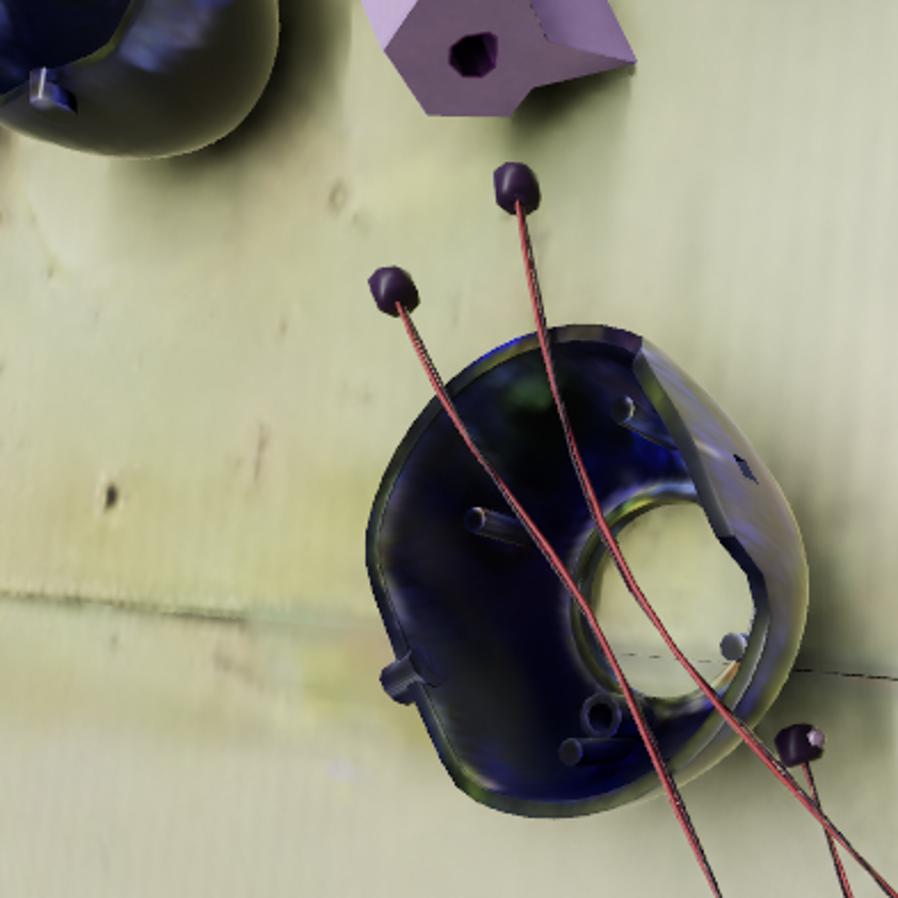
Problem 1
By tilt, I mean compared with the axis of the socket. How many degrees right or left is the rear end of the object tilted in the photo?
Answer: 6° left.

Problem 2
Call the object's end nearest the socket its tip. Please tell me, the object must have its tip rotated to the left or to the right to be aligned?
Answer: To the left.

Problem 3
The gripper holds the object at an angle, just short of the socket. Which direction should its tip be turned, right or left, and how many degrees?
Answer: Left, 6 degrees

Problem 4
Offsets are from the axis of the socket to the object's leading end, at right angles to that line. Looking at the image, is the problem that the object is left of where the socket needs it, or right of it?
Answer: It's right of it.

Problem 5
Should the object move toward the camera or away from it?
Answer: toward

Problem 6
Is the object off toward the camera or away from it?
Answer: away

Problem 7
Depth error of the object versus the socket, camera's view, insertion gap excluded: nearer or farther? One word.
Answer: farther
